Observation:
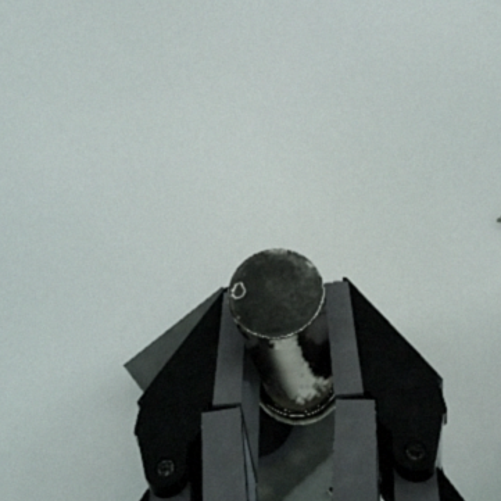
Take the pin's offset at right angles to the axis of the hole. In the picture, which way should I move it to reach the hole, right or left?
left

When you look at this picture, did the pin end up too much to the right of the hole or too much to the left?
right

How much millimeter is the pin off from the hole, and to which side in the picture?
17 mm to the right

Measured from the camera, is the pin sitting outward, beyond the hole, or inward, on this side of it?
Inward

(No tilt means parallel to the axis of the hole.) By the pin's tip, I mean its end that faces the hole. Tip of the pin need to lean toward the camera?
Yes

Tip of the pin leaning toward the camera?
No
